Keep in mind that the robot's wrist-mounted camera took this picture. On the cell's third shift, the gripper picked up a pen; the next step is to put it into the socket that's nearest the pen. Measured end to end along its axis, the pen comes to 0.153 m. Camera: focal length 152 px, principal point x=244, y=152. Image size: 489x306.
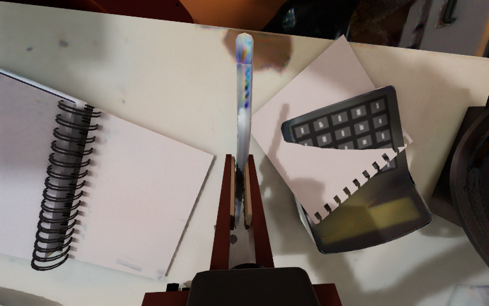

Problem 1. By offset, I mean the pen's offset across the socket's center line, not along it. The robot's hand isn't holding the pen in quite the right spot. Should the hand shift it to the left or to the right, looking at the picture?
It should shift it to the left.
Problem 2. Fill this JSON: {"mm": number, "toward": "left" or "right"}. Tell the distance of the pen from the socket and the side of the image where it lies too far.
{"mm": 2, "toward": "right"}
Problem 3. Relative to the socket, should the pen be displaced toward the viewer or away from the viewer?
Toward the viewer
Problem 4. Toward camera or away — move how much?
4 mm toward the camera.
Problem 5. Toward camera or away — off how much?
4 mm away from the camera.
